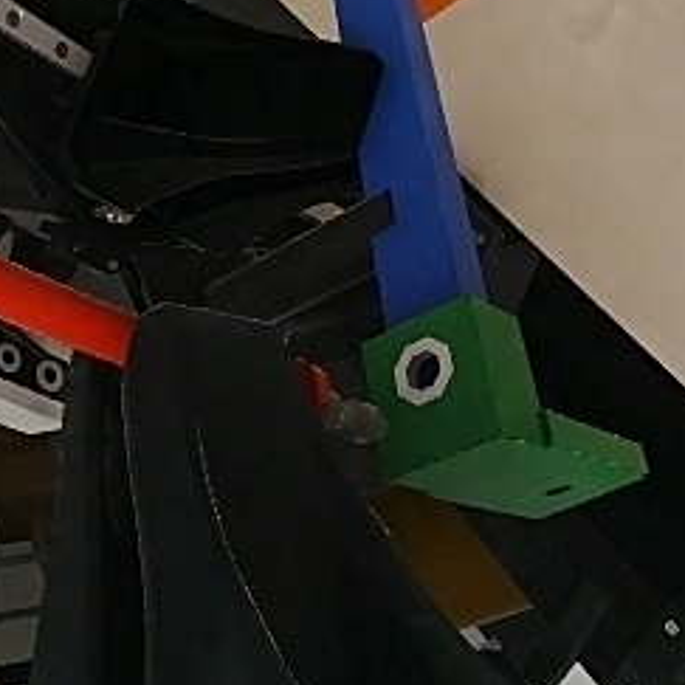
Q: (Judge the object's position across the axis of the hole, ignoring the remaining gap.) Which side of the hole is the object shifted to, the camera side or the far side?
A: The camera side, 5 mm.

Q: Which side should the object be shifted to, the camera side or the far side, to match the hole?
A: The far side, 5 mm.

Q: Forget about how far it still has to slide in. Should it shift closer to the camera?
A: No

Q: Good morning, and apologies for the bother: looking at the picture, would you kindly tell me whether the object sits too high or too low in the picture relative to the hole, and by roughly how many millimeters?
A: Too low, by 11 mm

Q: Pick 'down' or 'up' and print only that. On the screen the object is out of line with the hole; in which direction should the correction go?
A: up
